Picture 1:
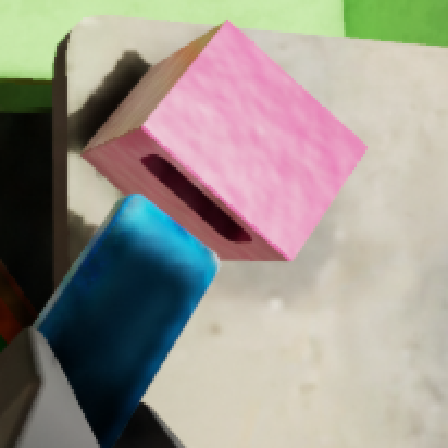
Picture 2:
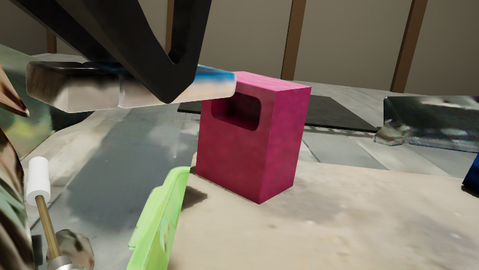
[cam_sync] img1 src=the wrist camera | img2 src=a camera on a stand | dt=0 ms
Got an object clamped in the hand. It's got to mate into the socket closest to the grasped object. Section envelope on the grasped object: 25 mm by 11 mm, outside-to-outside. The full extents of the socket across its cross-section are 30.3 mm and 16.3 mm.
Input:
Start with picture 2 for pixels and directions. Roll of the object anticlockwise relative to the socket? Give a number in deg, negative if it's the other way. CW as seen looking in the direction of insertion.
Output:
-1
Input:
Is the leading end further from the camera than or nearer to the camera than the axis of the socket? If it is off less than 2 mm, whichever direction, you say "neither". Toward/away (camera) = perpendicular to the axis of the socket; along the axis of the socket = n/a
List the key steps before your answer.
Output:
Picture 2: leading end at (216, 80), socket at (234, 108)
Picture 1: leading end at (173, 224), socket at (194, 199)
Let g be the gap along the axis, d the offset away from picture 2's camera, and s the offset downward in picture 2
s ≈ -14.1 mm
In picture 2 it looks 6.1 mm out along the axis: 0.63 g + 0.77 d + 0.05 s = 6.1
In picture 1 it looks 7.0 mm out along the axis: 0.96 g + 0.01 d + 0.27 s = 7.0
Solving: g = 11.3 mm, d = -0.4 mm
=> neither
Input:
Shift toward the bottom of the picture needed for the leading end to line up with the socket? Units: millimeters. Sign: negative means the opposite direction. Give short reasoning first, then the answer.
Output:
Leading end at (216, 80), socket at (234, 108)
Gap along the axis ≈ 11.3 mm
Pushed straight in, it lands at (231, 79)
Its miss has a component of 29.5 px toward the top of the picture
Scale that way ≈ 2.09 px/mm
Offset = 29.5 / 2.09 = 14.1 mm
=> 14.1
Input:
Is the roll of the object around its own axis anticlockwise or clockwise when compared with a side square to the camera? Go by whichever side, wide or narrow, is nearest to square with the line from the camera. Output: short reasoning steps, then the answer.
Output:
Across its leading end, its midline runs from (214, 91) to (217, 68)
Square to the camera, that would run from (216, 91) to (215, 68)
So it's rolled about 13° clockwise
=> clockwise
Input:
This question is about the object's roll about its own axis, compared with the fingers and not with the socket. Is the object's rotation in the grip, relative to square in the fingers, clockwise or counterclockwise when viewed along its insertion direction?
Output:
Counterclockwise
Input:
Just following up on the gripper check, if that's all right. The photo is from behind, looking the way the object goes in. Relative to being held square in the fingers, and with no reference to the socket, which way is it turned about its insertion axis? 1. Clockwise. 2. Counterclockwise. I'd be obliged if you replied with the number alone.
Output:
2
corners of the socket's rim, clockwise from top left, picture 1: (135, 159), (157, 151), (258, 241), (229, 242)
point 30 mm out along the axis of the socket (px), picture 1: (115, 305)
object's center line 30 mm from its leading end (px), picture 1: (94, 349)
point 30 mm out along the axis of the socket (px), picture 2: (189, 116)
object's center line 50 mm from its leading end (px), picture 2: (124, 83)
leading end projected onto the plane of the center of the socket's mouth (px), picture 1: (204, 183)
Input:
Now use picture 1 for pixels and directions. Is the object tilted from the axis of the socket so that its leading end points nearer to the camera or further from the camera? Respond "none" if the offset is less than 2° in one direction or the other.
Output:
none
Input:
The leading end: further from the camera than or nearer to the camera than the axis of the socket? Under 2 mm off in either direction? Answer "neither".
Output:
nearer
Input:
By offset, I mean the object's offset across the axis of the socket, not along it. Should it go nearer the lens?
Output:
No
